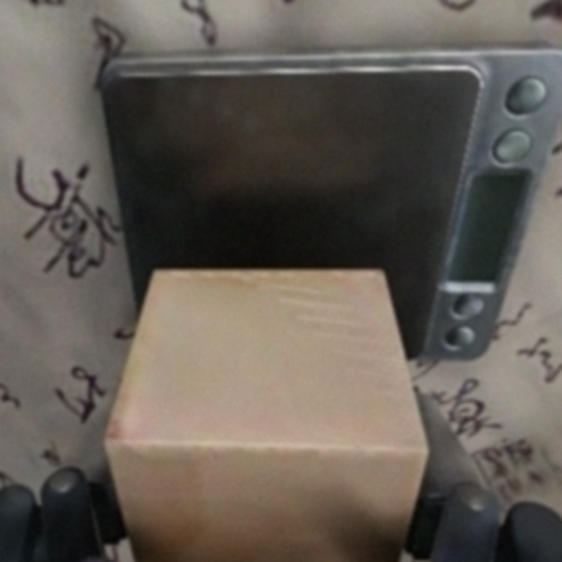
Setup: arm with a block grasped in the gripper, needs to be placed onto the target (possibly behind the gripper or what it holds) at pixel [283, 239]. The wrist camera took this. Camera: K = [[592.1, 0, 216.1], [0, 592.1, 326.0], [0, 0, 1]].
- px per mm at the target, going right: 3.2
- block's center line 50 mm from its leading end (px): (263, 500)
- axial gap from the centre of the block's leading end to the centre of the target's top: 31.7 mm
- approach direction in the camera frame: [0.09, -0.63, 0.77]

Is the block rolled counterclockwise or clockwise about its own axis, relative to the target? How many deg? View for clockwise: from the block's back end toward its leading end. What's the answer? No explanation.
0 degrees
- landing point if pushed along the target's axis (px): (268, 290)
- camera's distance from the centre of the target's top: 18.7 cm
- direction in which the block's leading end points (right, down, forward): [0.08, -0.62, 0.78]
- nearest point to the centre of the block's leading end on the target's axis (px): (283, 300)

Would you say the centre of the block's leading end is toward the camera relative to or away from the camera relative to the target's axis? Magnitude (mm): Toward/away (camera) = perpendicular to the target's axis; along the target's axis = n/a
away, 19.5 mm

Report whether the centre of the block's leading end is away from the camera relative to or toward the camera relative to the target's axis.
away
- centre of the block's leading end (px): (266, 354)

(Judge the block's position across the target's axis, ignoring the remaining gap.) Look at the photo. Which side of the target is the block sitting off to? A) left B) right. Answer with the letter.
A
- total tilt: 1 degree
